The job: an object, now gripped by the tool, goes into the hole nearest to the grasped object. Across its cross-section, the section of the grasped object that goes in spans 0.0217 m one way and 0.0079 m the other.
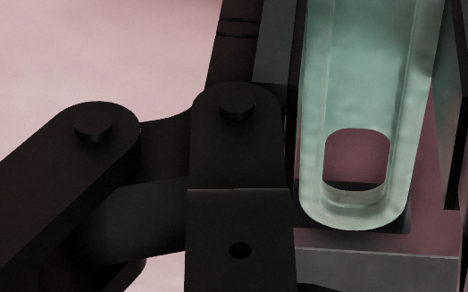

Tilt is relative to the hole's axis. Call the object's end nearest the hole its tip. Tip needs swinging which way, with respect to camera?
Away from the camera.
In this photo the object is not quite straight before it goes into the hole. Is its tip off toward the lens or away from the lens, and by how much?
Toward the lens, 6.8°
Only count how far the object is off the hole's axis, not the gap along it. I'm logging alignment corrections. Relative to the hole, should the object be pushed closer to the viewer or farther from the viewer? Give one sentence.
It should be pushed farther from the viewer.
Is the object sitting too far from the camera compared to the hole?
No
